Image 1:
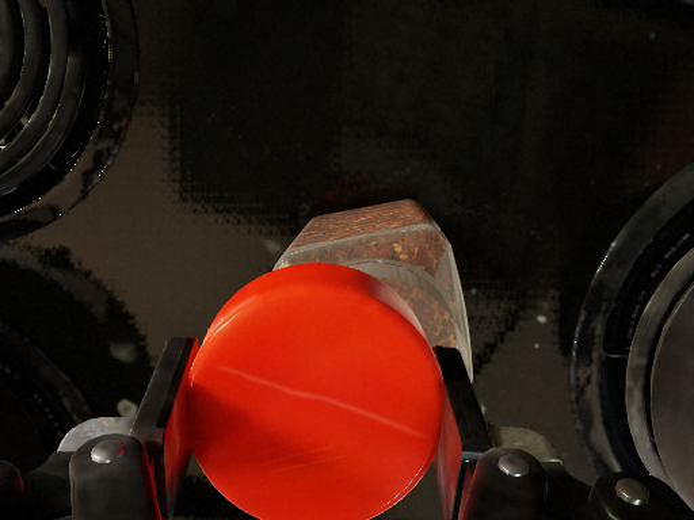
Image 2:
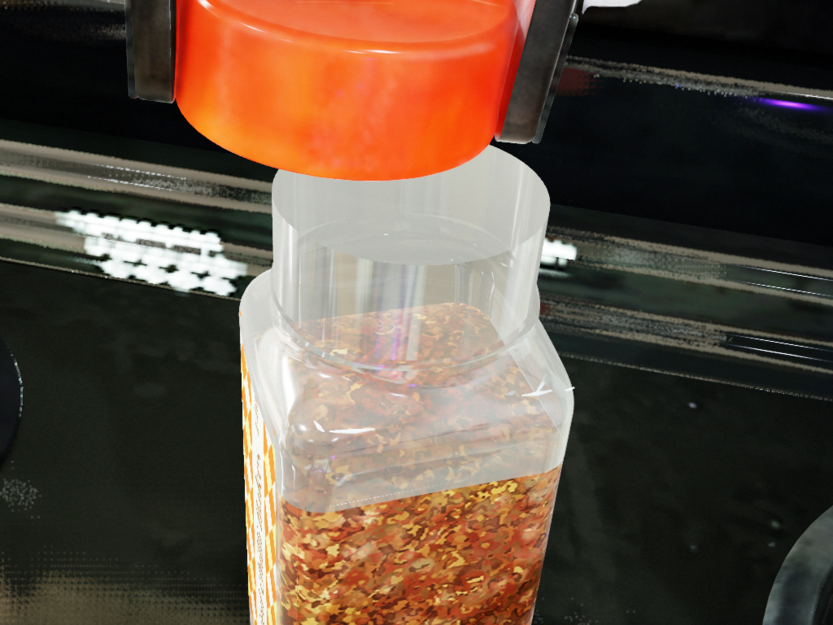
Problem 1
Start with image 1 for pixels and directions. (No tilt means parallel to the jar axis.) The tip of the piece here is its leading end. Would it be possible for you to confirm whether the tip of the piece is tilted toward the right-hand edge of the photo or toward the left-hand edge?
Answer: It is tilted toward the left-hand edge.
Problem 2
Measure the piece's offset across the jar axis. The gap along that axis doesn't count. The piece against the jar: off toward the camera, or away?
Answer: toward the camera
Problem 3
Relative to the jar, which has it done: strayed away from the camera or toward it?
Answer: toward
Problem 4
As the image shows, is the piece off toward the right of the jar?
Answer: No
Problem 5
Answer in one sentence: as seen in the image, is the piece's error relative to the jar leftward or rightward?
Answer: Its error is leftward.
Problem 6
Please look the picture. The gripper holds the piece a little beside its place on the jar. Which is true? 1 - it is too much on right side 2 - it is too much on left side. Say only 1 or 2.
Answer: 2
